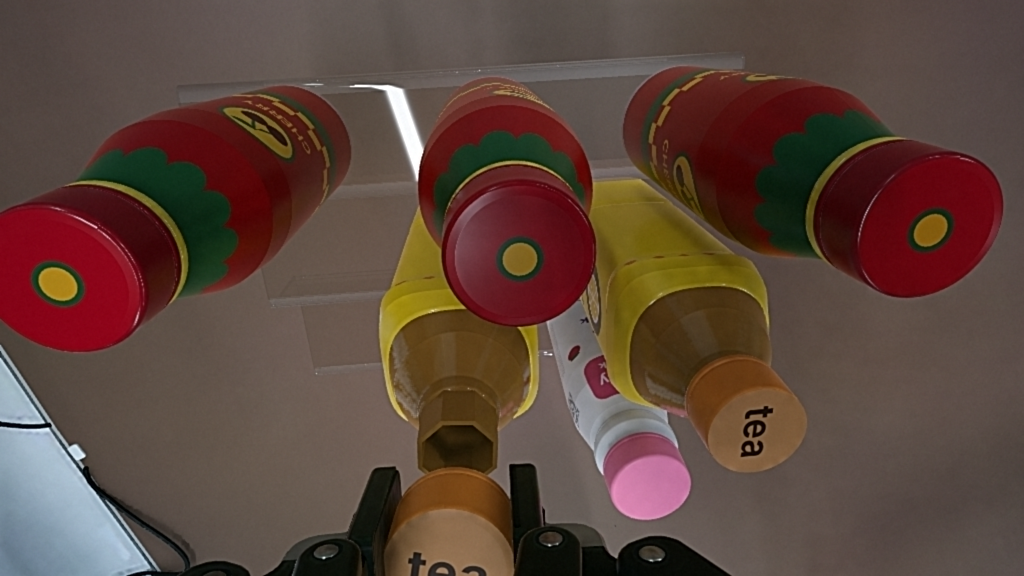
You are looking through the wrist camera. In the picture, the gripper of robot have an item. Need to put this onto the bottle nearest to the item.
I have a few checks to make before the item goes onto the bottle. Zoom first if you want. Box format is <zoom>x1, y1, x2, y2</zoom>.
<zoom>320, 316, 580, 576</zoom>
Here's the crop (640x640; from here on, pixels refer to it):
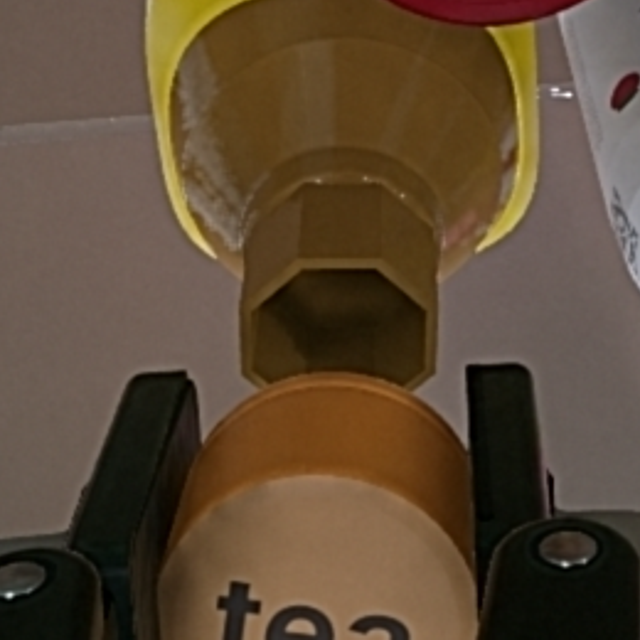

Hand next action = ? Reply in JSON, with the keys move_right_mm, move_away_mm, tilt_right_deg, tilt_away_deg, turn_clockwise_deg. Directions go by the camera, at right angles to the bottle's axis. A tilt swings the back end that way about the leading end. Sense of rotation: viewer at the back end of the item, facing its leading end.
{"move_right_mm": -0.2, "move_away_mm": -0.2, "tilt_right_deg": 3, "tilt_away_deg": 14, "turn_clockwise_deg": 0}

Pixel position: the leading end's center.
x=334, y=507

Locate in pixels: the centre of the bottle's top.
x=338, y=341

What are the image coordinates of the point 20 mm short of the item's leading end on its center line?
x=317, y=624

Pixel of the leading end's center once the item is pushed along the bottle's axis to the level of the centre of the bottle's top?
x=340, y=342
